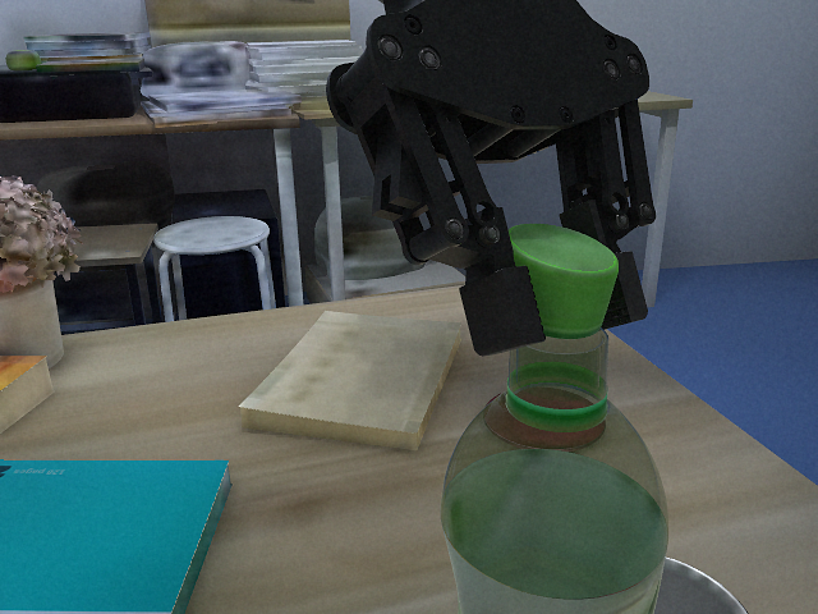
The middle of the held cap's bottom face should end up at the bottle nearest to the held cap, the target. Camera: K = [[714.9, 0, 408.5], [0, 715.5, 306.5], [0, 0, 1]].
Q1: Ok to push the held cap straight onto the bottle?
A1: Not yet. Swing the held cap's top 12.3 deg left and 4.4 deg farther from the camera, pivoting on its leading end. Shift the held cap 4 mm right and 3 mm closer to the camera. Then guide it straight on.
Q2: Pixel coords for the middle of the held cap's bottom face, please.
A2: x=544, y=307
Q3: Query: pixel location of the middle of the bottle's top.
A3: x=559, y=334
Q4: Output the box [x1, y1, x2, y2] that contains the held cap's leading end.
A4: [487, 279, 601, 339]
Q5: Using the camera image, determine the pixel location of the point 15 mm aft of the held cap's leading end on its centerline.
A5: x=560, y=256
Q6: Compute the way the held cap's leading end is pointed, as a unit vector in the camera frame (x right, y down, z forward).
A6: [-0.18, 0.86, 0.48]
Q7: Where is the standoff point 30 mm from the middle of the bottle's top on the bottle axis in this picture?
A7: x=567, y=221
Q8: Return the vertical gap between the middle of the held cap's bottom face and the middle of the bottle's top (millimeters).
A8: 6 mm
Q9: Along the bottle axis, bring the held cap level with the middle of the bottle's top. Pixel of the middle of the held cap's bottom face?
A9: x=543, y=327
